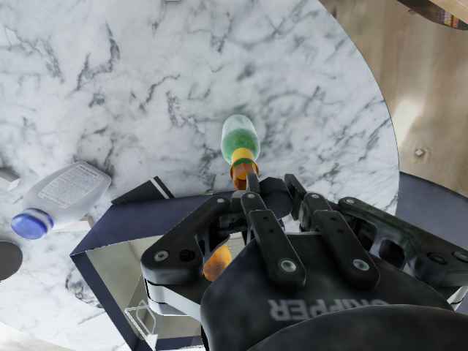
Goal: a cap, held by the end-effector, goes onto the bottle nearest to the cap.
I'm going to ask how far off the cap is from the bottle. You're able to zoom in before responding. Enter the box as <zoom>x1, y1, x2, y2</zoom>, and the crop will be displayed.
<zoom>220, 130, 350, 260</zoom>
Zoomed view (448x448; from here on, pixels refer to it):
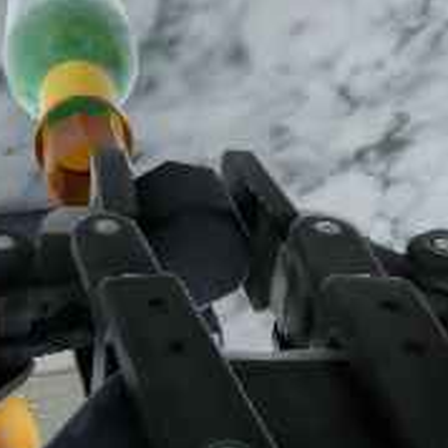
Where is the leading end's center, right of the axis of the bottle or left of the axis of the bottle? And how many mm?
17.8 mm right
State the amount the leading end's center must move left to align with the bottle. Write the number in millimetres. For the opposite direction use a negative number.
17.8
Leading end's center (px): x=173, y=208
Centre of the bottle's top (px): x=89, y=179
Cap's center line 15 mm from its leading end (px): x=185, y=244
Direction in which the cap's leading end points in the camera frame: [-0.02, -0.44, 0.90]
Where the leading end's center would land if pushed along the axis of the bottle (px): x=162, y=177
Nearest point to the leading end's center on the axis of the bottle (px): x=93, y=211
